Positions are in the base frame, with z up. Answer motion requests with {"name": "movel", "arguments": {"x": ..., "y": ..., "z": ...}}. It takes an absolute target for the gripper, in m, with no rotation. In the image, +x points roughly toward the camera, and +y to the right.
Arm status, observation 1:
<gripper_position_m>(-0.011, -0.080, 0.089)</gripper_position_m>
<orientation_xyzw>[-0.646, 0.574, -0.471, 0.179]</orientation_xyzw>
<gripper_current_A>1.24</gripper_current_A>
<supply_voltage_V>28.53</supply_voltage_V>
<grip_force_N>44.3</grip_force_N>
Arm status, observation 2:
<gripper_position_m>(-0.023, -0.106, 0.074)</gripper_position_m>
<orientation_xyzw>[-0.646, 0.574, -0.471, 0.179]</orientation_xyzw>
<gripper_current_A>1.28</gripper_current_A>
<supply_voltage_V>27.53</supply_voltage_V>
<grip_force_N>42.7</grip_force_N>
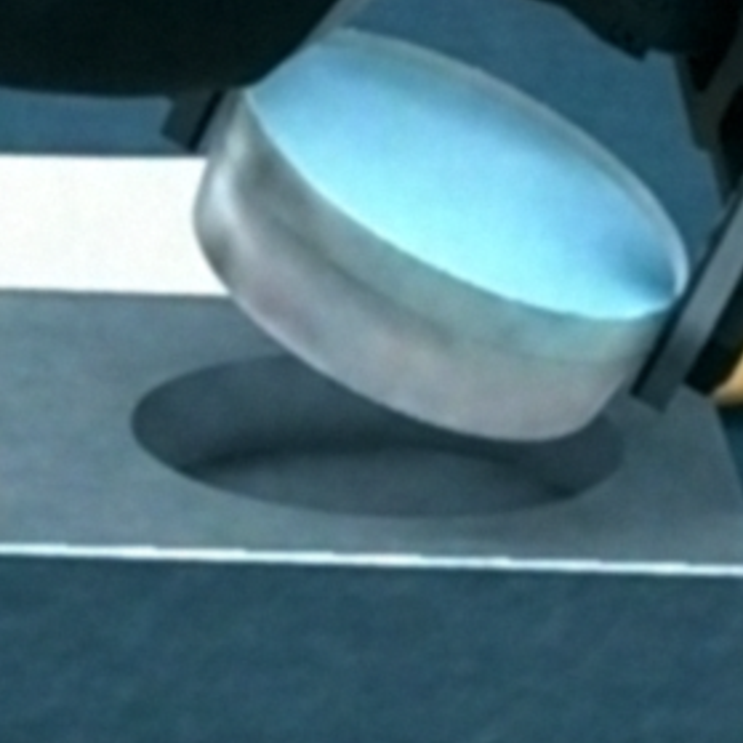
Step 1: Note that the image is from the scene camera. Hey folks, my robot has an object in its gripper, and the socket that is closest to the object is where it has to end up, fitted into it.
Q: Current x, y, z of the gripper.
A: (-0.023, -0.106, 0.074)
